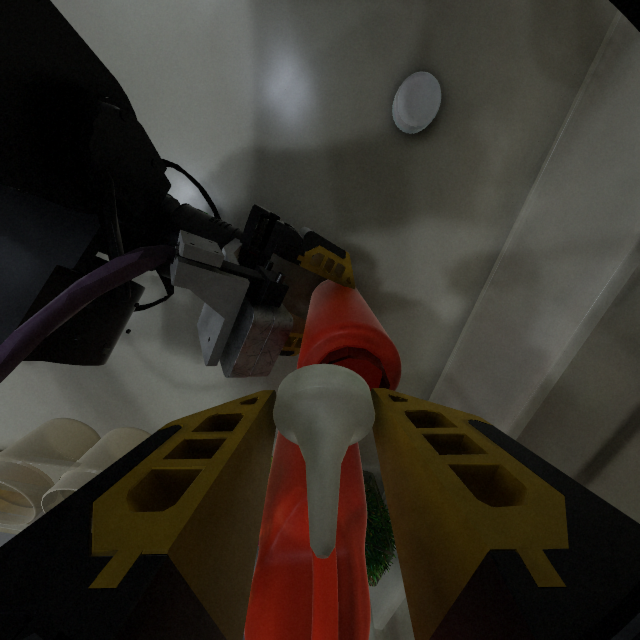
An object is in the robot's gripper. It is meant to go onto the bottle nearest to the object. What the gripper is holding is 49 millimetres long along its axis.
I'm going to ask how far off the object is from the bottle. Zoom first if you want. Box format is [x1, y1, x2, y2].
[160, 290, 470, 600]
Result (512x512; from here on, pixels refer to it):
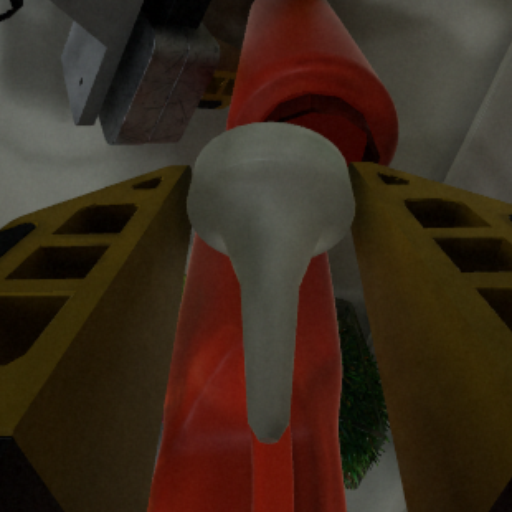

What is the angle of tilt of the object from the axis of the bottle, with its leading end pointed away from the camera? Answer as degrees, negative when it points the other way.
-11

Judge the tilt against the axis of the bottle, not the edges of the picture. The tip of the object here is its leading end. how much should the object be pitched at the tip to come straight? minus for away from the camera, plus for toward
-11°

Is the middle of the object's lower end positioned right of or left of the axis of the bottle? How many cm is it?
Left, 1.28 cm

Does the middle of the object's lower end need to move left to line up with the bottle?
No

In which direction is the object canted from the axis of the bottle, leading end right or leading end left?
Right

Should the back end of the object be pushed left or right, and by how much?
Right, 2°

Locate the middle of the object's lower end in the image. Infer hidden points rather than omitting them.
(270, 176)

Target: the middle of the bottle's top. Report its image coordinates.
(317, 163)

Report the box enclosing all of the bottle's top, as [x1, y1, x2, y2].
[255, 109, 379, 211]

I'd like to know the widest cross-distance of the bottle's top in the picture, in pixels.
124 px

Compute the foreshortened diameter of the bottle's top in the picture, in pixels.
102 px

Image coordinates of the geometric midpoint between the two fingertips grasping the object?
(270, 180)

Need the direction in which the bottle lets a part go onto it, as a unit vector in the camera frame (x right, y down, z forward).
[0.01, -0.34, 0.94]

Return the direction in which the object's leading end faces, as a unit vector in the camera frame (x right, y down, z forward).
[0.02, -0.51, 0.86]

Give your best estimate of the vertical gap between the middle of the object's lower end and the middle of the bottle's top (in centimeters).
0.53 cm

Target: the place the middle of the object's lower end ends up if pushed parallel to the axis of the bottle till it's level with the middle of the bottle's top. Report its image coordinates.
(270, 163)

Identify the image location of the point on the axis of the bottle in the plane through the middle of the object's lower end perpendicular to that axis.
(319, 176)
